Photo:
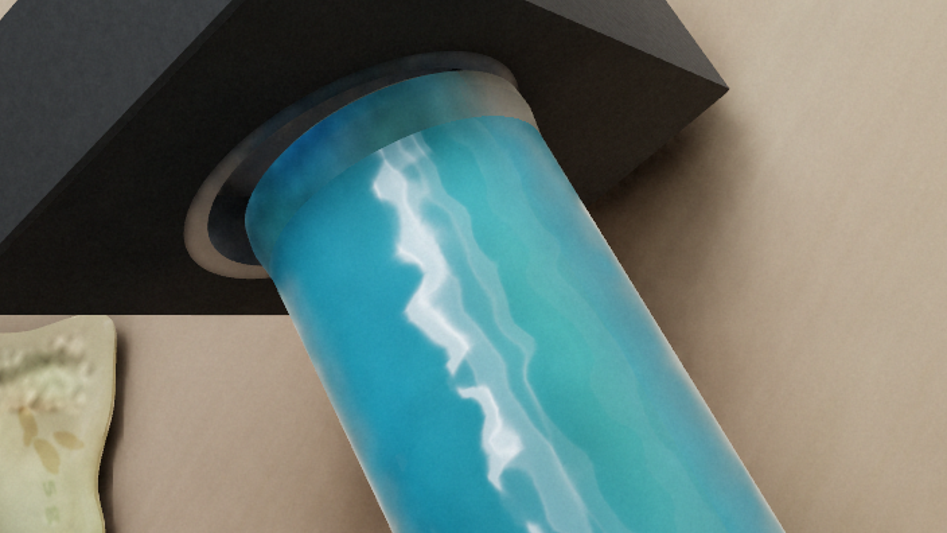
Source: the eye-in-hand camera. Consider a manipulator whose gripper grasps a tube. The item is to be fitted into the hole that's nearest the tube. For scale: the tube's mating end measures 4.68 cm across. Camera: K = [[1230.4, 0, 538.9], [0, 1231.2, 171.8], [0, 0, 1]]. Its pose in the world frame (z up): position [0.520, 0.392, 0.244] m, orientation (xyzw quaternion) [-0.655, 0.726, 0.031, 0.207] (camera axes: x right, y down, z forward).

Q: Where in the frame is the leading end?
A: (385, 164)

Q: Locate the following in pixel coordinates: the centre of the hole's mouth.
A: (359, 173)

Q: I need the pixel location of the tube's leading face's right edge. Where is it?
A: (517, 93)

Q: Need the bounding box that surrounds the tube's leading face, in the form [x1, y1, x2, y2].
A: [241, 63, 518, 253]

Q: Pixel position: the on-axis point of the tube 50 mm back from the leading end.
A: (540, 448)

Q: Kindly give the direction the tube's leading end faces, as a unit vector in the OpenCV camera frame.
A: [-0.48, -0.78, 0.40]

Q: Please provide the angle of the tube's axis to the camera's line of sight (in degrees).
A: 62 degrees

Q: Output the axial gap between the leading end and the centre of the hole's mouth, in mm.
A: 1 mm

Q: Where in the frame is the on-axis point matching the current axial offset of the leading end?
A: (362, 176)

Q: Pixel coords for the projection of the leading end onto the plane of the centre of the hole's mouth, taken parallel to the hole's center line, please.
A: (383, 160)

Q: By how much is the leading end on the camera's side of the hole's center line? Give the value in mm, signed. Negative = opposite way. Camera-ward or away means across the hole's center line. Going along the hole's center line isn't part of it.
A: 0

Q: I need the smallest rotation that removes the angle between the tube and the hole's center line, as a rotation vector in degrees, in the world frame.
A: [1, -1, 0]

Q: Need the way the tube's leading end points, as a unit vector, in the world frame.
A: [0.89, 0.46, -0.03]

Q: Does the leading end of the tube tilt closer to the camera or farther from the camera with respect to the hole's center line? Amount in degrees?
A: Farther, 1 degree

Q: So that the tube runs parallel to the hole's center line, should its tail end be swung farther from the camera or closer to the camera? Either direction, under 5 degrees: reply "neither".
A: neither
